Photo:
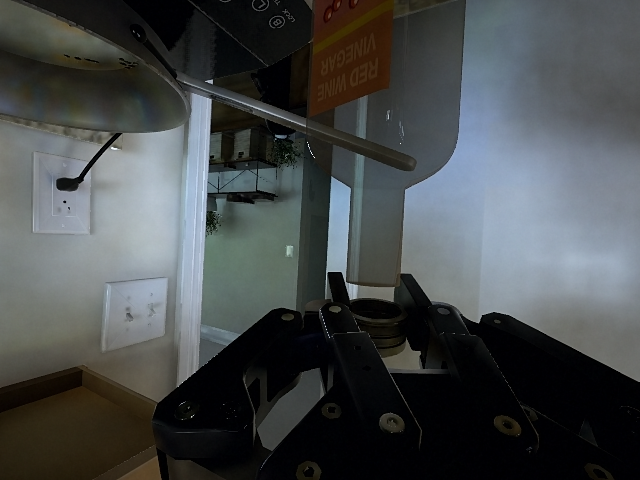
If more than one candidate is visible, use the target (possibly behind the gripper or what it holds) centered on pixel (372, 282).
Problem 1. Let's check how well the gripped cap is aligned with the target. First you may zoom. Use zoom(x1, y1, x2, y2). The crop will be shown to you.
zoom(310, 250, 430, 370)
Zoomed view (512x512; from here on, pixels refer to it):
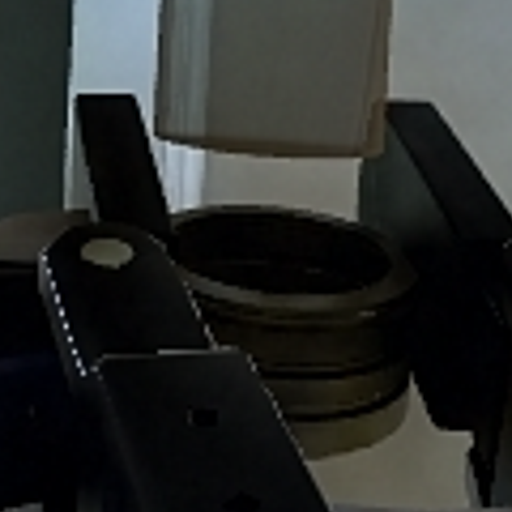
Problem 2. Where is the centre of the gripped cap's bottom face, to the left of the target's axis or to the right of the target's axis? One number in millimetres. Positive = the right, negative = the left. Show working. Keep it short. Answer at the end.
Leading end at (275, 250), target at (266, 140)
Gap along the axis ≈ 12.2 mm
Pushed straight on, it lands at (281, 140)
Its miss has a component of 15.0 px to the right
Scale that way ≈ 9.23 px/mm
Offset = 15.0 / 9.23 = 1.6 mm
=> +1.6
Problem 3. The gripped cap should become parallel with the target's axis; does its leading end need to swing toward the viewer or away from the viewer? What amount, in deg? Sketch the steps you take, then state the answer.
Leading end at (275, 250)
10 mm back along its center line: (269, 335)
If it were straight, that would be at (271, 340)
The difference has a component of 3.7 px away from the viewer
At about 2.44 px/mm, that's 3.7 / 2.44 = 1.5 mm
Its tail end leans asin(1.5 / 10) = 9° that way, so its leading end points toward the viewer
=> Away, 9 degrees
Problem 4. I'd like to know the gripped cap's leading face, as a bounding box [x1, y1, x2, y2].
[137, 203, 420, 307]
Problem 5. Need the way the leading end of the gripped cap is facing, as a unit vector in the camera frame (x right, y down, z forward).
[0.04, -0.99, -0.16]
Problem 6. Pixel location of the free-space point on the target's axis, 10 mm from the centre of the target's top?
(261, 231)
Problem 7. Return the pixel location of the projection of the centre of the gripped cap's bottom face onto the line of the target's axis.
(260, 252)
